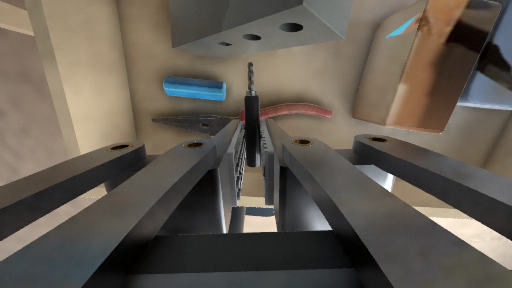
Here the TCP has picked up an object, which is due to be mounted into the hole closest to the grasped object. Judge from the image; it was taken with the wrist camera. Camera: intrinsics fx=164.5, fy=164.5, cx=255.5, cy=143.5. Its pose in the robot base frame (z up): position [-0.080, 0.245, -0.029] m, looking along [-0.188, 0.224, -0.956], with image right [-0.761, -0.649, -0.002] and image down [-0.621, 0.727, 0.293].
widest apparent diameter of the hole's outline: 20 px
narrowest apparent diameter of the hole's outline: 6 px
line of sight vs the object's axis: 85°

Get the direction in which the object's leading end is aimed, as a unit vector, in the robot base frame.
[0.67, -0.74, 0.08]

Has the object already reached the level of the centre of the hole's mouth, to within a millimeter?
no

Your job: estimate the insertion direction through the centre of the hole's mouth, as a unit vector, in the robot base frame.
[0.59, -0.81, 0.00]

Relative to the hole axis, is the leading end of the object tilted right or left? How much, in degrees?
left, 6°

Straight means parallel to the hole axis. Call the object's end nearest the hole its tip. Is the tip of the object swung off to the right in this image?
No.
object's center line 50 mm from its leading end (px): [253, 148]
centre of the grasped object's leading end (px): [250, 62]

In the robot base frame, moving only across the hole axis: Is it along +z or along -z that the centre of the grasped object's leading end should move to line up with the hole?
+z
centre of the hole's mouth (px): [251, 37]
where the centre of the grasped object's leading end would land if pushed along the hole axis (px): [251, 40]
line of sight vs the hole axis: 74°

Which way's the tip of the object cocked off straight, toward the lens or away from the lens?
Toward

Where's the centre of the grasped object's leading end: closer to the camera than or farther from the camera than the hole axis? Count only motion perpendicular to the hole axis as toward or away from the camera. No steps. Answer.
farther
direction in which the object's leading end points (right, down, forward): [-0.03, -0.93, -0.37]
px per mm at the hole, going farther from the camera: 0.7
